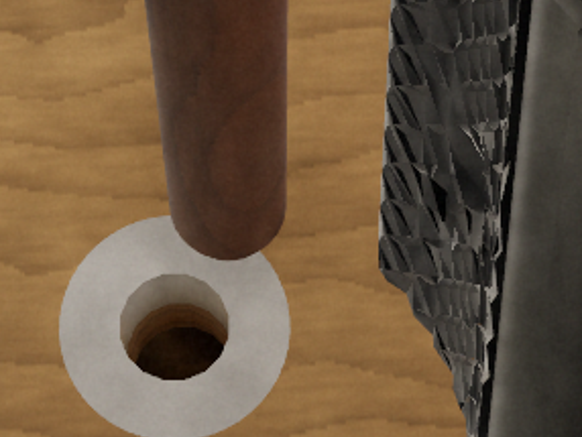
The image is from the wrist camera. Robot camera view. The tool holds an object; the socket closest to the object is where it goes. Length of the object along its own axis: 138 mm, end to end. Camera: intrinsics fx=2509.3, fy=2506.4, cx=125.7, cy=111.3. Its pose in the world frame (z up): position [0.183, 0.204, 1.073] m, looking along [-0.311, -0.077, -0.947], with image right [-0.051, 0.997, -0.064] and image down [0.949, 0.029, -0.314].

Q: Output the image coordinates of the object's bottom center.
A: (228, 218)
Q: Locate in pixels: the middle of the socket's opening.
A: (174, 326)
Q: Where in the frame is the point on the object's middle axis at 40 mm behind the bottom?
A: (219, 54)
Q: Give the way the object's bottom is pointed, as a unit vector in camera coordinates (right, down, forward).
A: [0.06, 0.37, 0.93]
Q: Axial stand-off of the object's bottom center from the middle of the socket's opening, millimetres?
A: Unclear from nearly end-on: roughly 11 to 38 mm. A look from the side would settle it.
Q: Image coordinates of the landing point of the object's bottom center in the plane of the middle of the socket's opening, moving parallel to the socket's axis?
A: (234, 278)
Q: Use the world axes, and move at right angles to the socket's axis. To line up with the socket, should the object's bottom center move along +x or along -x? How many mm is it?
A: +x, 5 mm
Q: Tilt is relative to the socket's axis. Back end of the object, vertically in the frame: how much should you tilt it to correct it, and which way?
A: 3.5°, down
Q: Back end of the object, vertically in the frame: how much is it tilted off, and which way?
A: 3.5°, up
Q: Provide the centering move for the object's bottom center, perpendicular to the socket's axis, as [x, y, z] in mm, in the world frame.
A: [5.4, -6.0, 0.0]
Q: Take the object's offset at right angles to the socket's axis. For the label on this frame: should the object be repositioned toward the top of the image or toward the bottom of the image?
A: Bottom
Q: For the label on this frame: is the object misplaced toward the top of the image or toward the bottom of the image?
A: Top
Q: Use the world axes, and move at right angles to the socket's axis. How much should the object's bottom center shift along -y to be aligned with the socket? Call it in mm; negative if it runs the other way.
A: 6
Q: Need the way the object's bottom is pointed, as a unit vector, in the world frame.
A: [0.06, 0.00, -1.00]
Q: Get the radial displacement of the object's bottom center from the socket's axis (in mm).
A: 8 mm
